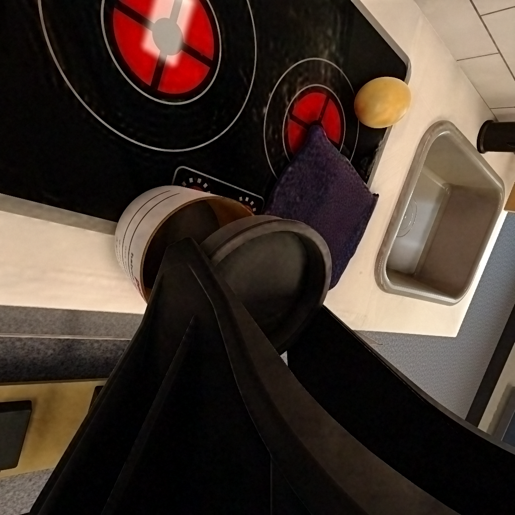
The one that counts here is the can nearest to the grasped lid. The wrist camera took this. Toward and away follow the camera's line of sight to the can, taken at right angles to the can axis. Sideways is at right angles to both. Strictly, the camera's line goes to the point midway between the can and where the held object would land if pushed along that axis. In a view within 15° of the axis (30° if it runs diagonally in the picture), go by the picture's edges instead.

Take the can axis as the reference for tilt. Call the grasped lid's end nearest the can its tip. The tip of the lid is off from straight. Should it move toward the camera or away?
away

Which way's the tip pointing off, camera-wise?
Toward the camera.

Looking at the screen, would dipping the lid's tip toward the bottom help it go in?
Yes

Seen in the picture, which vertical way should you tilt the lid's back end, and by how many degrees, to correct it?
Up, 8.5°
